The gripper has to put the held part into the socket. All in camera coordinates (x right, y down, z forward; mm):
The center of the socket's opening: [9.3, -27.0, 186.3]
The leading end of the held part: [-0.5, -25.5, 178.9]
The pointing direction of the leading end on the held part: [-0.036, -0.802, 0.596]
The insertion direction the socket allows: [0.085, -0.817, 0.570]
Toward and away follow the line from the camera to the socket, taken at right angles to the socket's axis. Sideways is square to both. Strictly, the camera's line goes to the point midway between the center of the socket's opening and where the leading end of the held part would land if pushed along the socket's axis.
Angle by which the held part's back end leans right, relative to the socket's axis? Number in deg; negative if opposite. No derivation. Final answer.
7

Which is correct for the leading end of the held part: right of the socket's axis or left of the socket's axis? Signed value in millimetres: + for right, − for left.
-9.5

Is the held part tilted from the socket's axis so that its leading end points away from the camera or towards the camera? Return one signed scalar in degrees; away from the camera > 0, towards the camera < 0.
2

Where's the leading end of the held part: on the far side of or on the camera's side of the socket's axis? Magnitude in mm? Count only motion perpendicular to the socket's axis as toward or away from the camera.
camera's side, 4.8 mm
